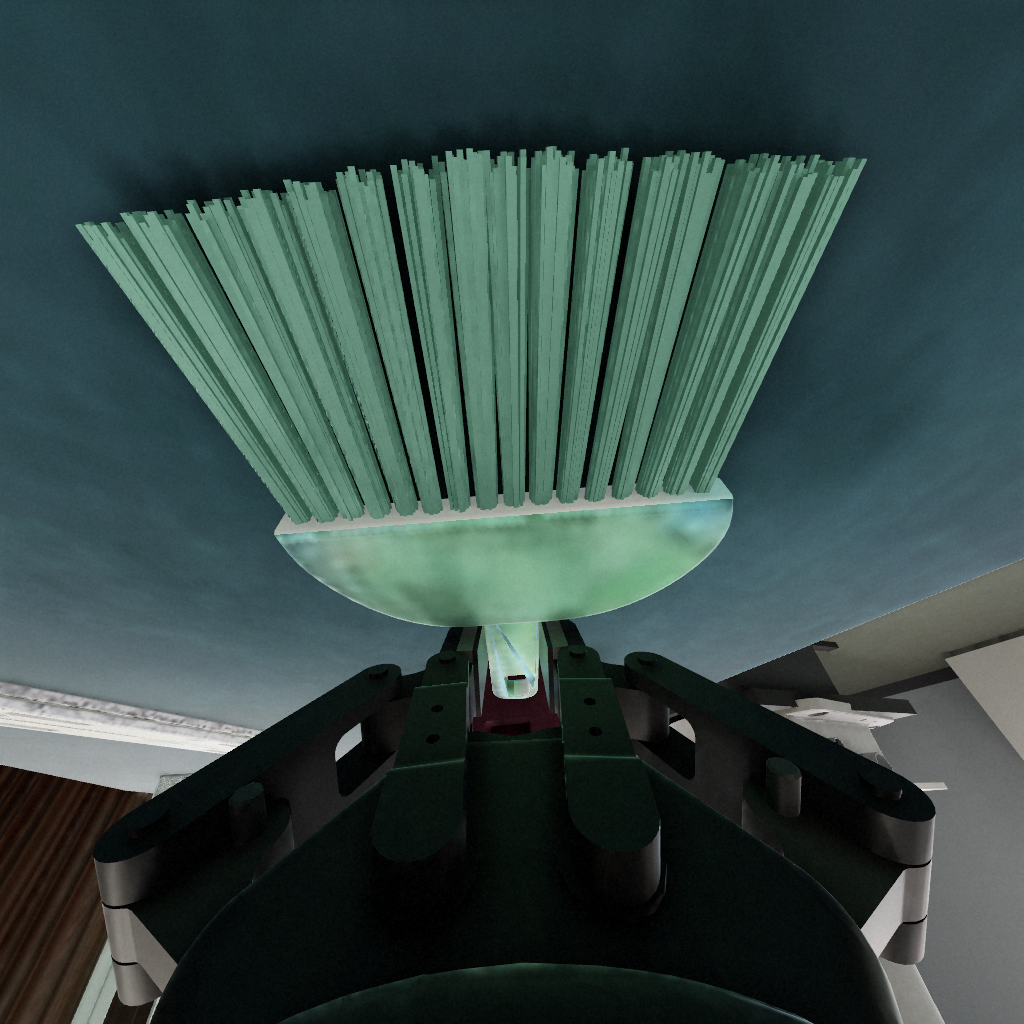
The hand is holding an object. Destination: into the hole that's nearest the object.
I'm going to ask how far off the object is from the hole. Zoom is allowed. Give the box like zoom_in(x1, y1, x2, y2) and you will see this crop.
zoom_in(430, 580, 640, 790)
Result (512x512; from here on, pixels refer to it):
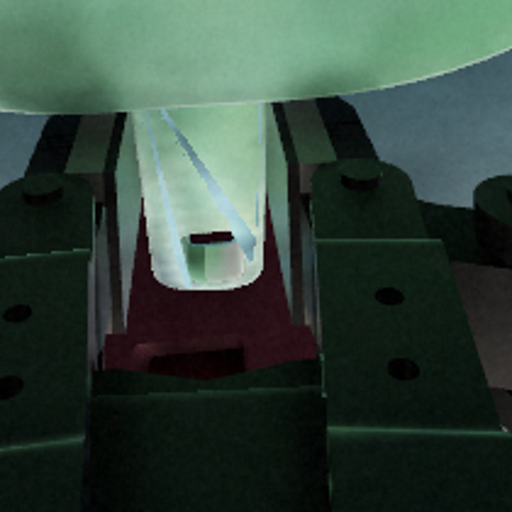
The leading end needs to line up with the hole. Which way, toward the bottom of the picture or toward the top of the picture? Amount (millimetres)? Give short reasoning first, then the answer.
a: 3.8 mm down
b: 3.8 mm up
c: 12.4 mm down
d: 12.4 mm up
Leading end at [210, 270], hole at [188, 372]
Gap along the axis ≈ 35.5 mm
Pushed straight in, it lands at [241, 310]
Its miss has a component of 59.8 px toward the top of the picture
Scale that way ≈ 4.84 px/mm
Offset = 59.8 / 4.84 = 12.4 mm
Final answer: c
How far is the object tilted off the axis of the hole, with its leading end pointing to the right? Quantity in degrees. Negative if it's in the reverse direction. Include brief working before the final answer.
Leading end at [210, 270]
50 mm back along its center line: [204, 147]
If it were straight, that would be at [147, 189]
The difference has a component of 54.7 px to the right
At about 5.83 px/mm, that's 54.7 / 5.83 = 9.4 mm
Its rear end leans asin(9.4 / 50) = 11° that way, so its leading end points to the left
Final answer: -11
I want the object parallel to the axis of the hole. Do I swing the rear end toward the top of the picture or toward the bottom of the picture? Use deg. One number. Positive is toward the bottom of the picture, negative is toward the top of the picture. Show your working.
Leading end at [210, 270]
50 mm back along its center line: [204, 147]
If it were straight, that would be at [147, 189]
The difference has a component of 40.7 px toward the top of the picture
At about 6.0 px/mm, that's 40.7 / 6.0 = 6.8 mm
Its rear end leans asin(6.8 / 50) = 8° that way, so its leading end points toward the bottom of the picture
Final answer: 8
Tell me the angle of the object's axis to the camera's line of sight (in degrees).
22
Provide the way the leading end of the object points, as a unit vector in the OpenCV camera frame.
[0.03, 0.74, 0.67]
